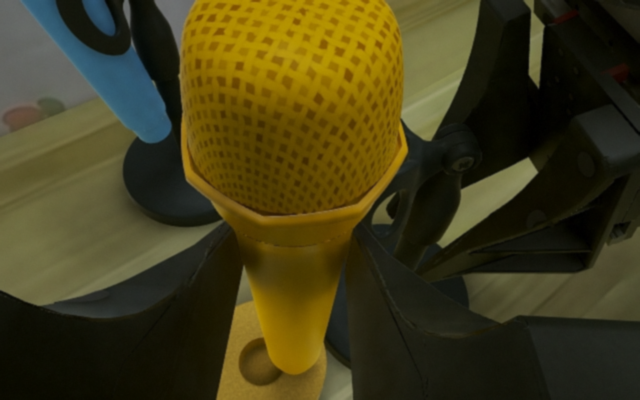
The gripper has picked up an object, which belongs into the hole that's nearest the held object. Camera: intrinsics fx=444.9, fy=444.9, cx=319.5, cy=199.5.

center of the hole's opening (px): (262, 360)
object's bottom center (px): (294, 353)
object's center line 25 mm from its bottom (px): (294, 342)
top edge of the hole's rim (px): (263, 337)
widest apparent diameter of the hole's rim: 49 px
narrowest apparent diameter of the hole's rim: 46 px
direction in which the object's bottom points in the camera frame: [-0.05, 0.54, 0.84]
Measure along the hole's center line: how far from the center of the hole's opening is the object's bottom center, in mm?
Hard to tell when looking along the axis: probably 4 to 34 mm. A look from the side would help.
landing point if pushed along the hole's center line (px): (294, 358)
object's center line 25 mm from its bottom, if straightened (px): (294, 342)
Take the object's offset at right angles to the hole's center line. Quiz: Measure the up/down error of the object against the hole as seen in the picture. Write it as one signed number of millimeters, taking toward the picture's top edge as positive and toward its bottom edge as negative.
+1.9 mm
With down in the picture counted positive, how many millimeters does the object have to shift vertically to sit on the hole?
1.9 mm
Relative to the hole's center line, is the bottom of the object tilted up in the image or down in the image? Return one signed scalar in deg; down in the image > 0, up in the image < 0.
0
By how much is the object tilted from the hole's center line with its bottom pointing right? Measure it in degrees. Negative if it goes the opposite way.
0
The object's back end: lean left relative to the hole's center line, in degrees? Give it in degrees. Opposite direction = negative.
0
